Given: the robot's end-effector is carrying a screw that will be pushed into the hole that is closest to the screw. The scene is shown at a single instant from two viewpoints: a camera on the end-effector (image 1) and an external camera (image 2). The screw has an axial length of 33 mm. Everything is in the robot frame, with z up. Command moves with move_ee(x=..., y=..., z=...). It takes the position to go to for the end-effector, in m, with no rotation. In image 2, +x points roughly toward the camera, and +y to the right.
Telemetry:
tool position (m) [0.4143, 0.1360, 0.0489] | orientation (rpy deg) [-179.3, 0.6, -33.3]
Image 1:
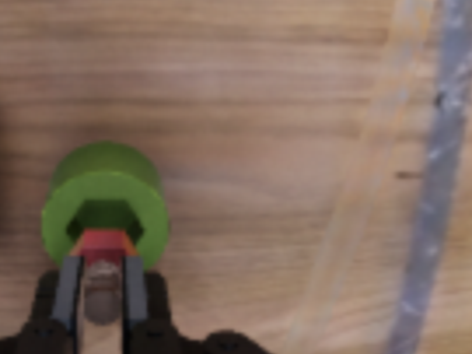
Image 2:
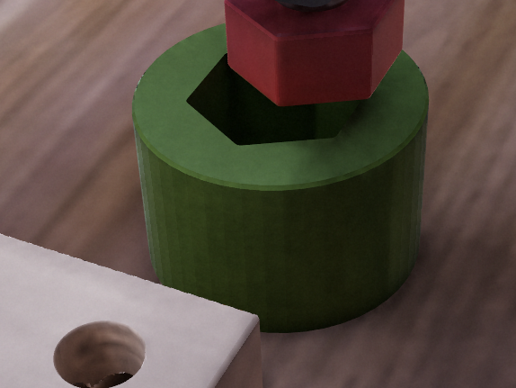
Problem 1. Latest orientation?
[-179.3, 0.6, -33.3]

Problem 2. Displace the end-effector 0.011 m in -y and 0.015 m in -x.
move_ee(x=0.3993, y=0.1250, z=0.0489)

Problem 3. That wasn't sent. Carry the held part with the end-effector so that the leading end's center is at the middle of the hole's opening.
move_ee(x=0.4106, y=0.1308, z=0.0411)
